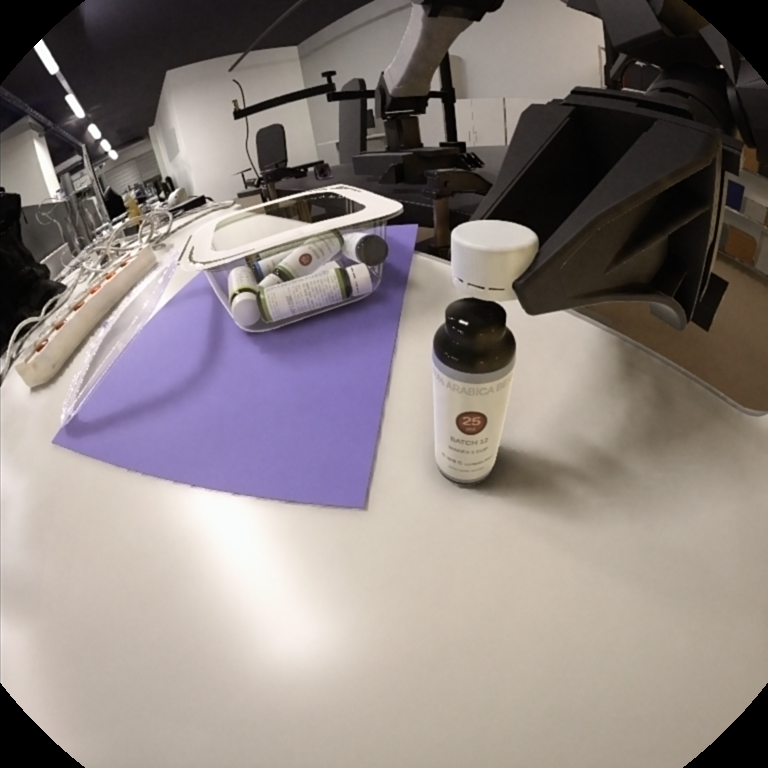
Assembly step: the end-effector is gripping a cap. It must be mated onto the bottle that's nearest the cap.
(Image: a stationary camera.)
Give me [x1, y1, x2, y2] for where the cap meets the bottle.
[410, 190, 570, 350]
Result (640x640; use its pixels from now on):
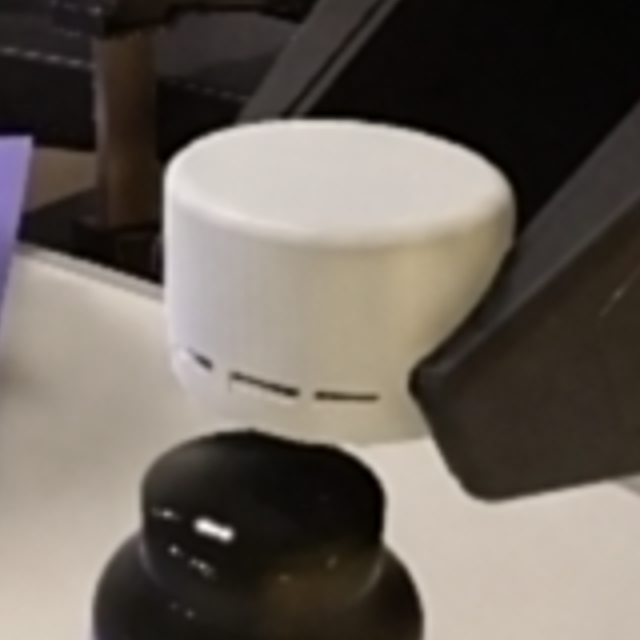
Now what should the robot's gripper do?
Move the cap 4.1 mm to the left and 4.8 mm toward the viewer. Then guide it straight on.
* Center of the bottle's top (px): [264, 490]
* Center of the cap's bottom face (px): [333, 364]
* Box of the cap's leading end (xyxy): [170, 295, 495, 449]
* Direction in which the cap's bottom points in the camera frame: [0.14, 0.71, 0.69]
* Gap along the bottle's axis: 7.0 mm
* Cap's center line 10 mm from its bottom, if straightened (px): [338, 220]
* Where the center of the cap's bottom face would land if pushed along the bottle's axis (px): [328, 457]
